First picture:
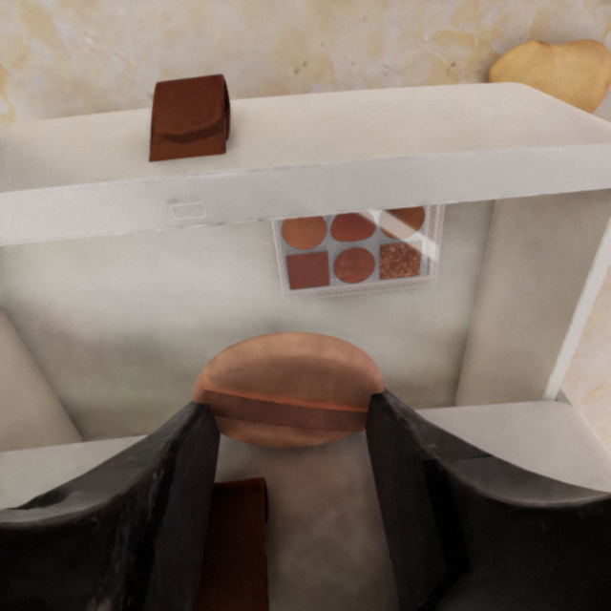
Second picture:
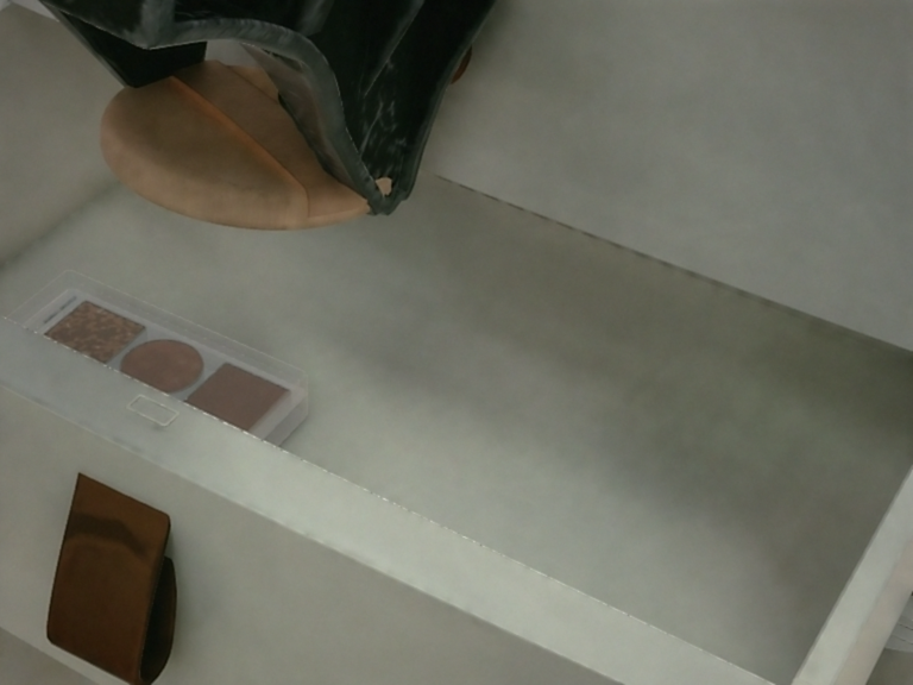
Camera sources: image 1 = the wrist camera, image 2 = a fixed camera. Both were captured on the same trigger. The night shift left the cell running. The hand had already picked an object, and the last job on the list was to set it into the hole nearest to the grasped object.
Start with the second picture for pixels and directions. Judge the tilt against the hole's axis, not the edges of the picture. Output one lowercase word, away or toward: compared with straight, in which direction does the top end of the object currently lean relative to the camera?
away
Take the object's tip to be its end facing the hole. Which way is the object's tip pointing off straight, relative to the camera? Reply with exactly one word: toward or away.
toward
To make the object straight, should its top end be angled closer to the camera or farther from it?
It should be angled closer to the camera.
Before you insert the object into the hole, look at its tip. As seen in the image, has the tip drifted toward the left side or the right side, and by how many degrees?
The left side, 7 degrees
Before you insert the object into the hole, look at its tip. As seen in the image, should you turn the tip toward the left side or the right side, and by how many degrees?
The right side, 7 degrees
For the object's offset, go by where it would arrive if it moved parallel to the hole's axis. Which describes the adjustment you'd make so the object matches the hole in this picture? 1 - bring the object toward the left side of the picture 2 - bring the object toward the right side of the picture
2
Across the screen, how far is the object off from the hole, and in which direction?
11.5 mm to the left
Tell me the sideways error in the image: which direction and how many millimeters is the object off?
Left, 11.5 mm
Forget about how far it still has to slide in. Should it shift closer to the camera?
Yes
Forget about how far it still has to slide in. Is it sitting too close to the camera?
No
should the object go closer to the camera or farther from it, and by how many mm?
closer to the camera, 19.8 mm
